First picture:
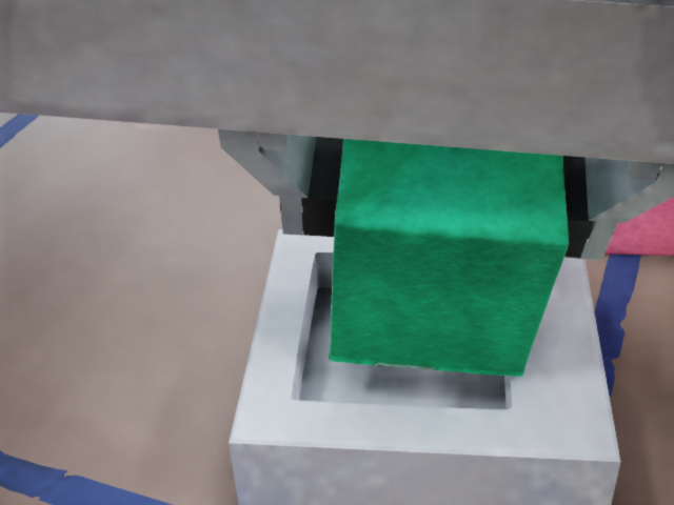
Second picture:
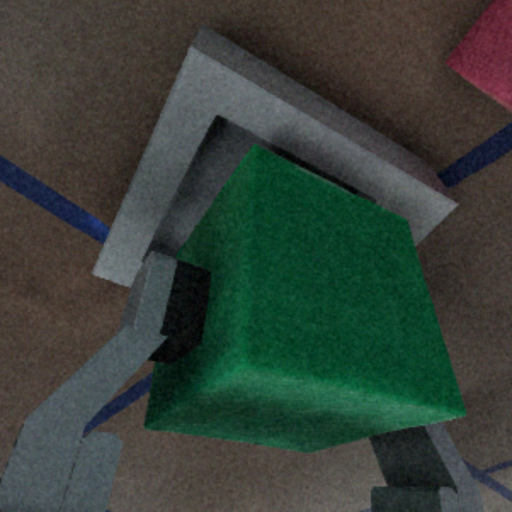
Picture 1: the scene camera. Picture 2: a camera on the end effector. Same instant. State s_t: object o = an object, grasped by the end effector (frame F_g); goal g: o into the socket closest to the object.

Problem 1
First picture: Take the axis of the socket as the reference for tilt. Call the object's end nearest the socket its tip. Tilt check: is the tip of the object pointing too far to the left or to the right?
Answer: left

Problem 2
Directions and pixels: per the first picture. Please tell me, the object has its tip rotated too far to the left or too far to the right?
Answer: Too far to the left.

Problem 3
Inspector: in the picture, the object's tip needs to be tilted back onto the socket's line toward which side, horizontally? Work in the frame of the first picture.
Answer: Right

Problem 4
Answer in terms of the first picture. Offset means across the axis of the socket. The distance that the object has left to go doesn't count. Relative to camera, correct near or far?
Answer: Near

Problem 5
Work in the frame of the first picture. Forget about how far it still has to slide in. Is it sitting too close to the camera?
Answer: No

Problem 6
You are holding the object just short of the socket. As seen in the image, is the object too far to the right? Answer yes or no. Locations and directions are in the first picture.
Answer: Yes

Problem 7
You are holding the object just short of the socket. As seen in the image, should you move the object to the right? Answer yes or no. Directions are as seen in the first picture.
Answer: No

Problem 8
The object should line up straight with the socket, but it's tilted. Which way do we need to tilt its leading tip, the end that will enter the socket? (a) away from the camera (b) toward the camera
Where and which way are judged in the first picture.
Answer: b

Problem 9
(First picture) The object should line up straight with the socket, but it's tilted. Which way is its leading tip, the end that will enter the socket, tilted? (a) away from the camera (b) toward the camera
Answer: a
